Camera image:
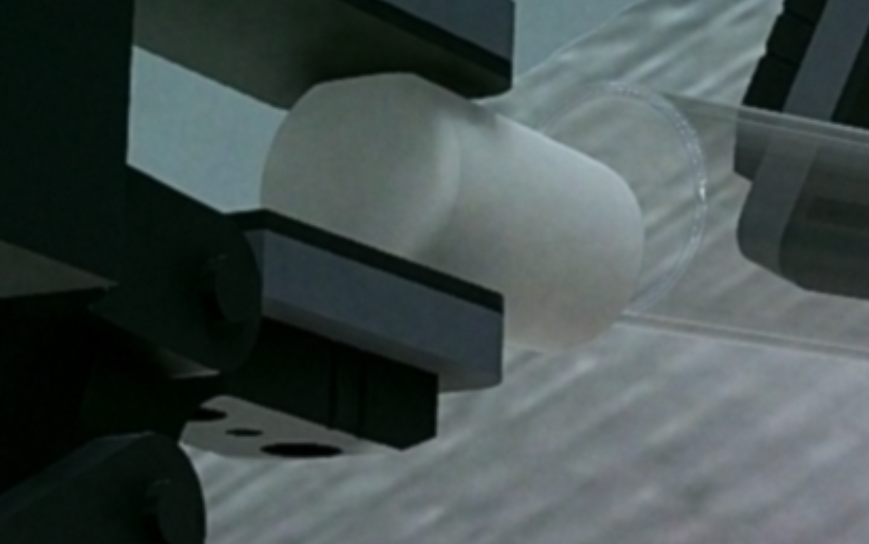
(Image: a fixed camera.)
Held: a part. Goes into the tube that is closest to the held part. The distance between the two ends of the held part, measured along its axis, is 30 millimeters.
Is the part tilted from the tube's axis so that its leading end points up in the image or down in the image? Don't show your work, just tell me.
Down

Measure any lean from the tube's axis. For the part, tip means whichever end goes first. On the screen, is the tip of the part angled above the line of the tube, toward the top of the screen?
No

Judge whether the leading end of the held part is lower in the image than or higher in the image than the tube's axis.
Lower

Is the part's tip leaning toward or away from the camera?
It's leaning toward the camera.

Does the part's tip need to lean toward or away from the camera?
It needs to lean away from the camera.

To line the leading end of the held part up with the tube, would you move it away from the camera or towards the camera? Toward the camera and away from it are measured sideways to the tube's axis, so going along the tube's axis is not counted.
Away

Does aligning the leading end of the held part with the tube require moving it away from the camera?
Yes

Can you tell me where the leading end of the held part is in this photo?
x=569, y=257

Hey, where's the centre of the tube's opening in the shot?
x=602, y=201

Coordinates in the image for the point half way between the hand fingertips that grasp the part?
x=360, y=189

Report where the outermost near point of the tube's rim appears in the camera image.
x=690, y=216

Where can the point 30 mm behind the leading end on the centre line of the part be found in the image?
x=350, y=180

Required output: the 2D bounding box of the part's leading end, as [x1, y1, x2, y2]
[488, 160, 652, 355]

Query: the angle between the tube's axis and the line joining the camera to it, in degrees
35°

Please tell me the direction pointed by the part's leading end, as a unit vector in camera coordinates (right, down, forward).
[0.58, 0.18, 0.79]

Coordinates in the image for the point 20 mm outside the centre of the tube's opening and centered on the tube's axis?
x=461, y=176

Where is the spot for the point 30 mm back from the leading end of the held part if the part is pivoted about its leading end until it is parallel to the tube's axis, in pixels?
x=350, y=221

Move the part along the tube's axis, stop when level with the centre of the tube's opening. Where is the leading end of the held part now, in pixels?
x=612, y=264
